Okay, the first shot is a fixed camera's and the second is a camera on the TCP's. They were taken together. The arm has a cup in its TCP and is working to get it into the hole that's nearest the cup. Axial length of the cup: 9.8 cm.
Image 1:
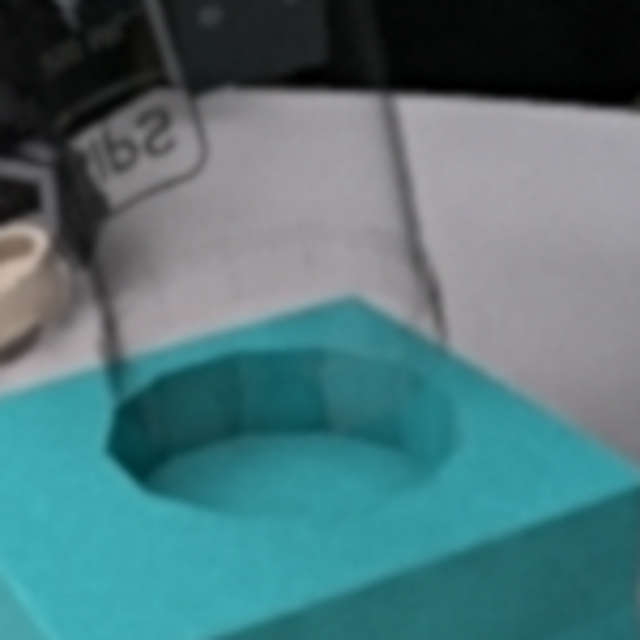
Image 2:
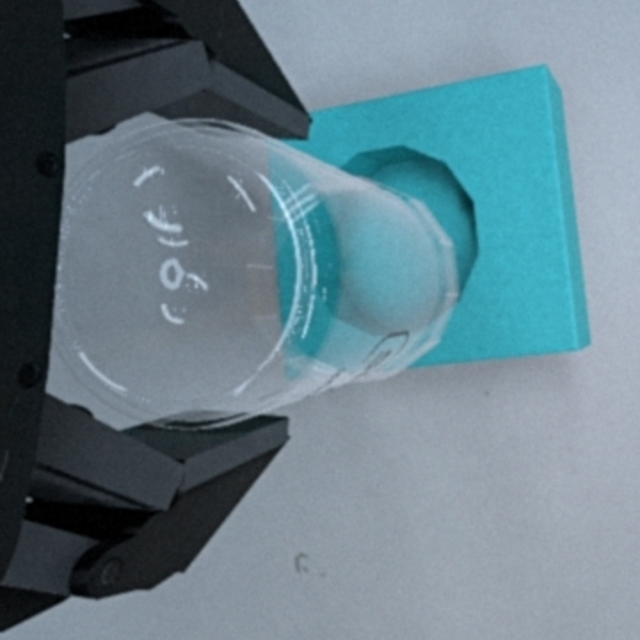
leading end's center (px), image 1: (279, 361)
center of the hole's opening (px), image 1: (283, 422)
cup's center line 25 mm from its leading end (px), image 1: (256, 258)
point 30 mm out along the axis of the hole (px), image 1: (273, 289)
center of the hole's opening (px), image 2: (388, 240)
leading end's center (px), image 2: (363, 280)
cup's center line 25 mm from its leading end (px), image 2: (333, 279)
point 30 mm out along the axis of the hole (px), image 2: (344, 232)
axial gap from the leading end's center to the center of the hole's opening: 6 mm
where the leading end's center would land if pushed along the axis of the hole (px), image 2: (372, 281)
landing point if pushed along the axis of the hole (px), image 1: (281, 385)
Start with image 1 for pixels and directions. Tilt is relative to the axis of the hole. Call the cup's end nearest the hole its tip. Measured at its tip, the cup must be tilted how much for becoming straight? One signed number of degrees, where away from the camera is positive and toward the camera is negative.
-3°
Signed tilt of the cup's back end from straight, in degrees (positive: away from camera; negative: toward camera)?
-3°
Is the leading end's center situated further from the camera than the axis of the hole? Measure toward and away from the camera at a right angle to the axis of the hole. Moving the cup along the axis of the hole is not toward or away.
yes
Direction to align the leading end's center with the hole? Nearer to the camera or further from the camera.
nearer
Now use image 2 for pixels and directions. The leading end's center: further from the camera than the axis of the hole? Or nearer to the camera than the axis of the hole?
further
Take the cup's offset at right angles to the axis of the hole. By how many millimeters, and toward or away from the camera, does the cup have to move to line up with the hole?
5 mm toward the camera.
